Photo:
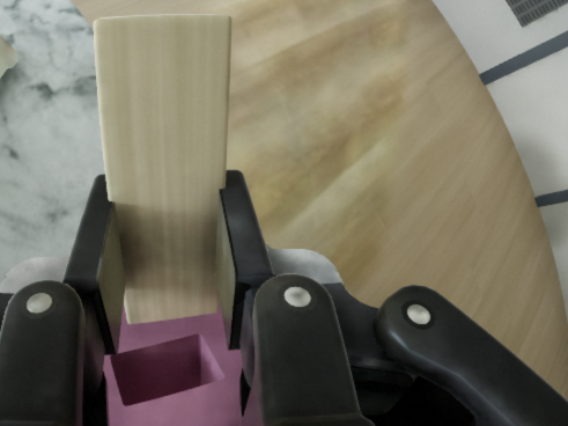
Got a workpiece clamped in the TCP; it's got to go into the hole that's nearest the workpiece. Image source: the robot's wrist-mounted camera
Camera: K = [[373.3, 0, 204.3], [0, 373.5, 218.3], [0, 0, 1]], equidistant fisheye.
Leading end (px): [169, 300]
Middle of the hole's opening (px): [165, 367]
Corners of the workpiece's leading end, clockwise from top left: [124, 287], [206, 277], [219, 313], [127, 326]
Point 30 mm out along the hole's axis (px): [157, 285]
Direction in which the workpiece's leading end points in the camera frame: [-0.02, 0.85, 0.53]
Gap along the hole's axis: 14 mm
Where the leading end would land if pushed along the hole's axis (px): [172, 335]

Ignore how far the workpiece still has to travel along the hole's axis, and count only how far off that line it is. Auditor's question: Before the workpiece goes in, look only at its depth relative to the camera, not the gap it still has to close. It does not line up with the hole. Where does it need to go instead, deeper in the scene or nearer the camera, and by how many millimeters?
Nearer the camera, 13 mm

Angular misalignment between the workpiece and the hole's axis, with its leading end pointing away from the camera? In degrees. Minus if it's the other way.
3.9

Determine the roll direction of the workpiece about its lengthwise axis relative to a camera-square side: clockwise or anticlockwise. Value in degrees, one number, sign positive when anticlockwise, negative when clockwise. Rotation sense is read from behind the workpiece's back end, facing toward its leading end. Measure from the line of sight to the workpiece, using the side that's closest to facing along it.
6.1

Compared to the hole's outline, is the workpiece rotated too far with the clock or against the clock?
with

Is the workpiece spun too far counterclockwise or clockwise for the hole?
Clockwise

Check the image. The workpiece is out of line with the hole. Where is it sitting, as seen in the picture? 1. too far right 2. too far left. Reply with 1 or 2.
1

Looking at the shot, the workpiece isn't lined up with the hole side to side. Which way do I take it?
Left
